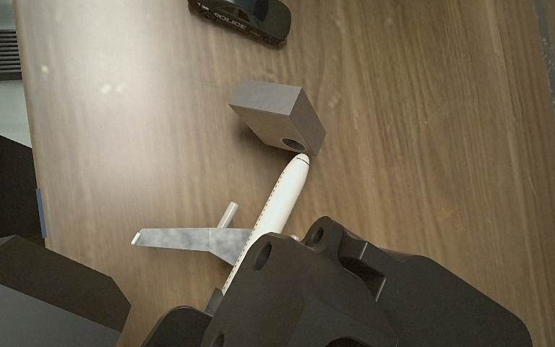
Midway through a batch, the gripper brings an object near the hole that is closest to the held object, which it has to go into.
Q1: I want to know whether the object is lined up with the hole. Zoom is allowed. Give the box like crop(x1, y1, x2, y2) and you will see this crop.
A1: crop(260, 130, 360, 230)
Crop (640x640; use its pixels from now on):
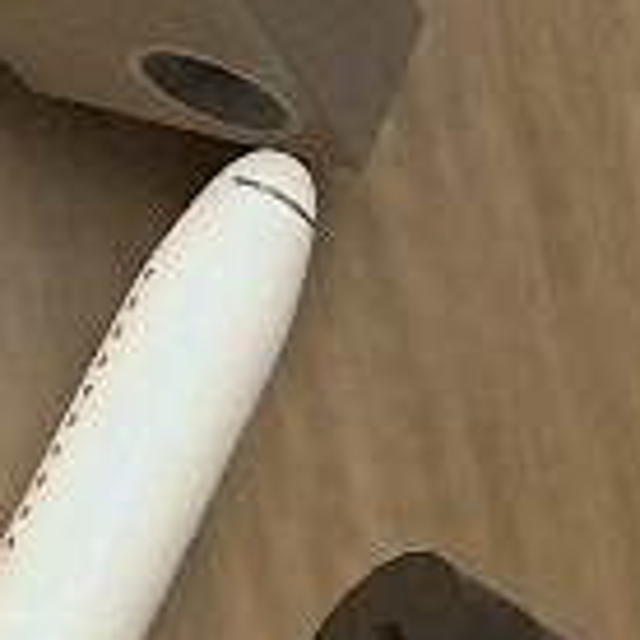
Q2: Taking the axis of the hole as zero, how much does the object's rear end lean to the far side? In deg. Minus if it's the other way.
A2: -5
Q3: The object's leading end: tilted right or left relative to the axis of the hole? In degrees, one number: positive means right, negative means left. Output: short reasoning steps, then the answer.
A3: Leading end at (288, 155)
50 mm back along its center line: (64, 614)
If it were straight, that would be at (89, 631)
The difference has a component of 30.3 px left
At about 10.88 px/mm, that's 30.3 / 10.88 = 2.8 mm
Its rear end leans asin(2.8 / 50) = 3° that way, so its leading end points right
=> 3
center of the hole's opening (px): (213, 92)
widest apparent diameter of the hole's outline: 161 px
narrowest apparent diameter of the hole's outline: 50 px
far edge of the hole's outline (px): (205, 115)
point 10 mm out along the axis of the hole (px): (175, 181)
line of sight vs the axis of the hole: 72 degrees
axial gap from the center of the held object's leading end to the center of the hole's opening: 3.6 mm
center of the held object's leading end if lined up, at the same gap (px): (200, 123)
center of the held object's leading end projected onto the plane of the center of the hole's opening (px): (301, 123)
